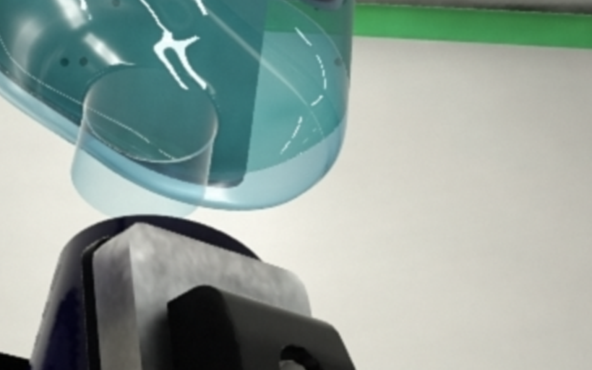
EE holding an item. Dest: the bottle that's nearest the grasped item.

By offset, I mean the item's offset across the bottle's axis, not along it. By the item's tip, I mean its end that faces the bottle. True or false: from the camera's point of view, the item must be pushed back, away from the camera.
True
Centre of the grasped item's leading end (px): [166, 286]
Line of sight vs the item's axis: 53°
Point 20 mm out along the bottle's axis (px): [125, 252]
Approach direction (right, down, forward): [0.18, -0.76, 0.62]
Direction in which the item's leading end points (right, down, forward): [0.19, -0.75, 0.63]
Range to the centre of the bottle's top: 14.7 cm
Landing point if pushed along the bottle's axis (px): [197, 109]
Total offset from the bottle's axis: 5 mm
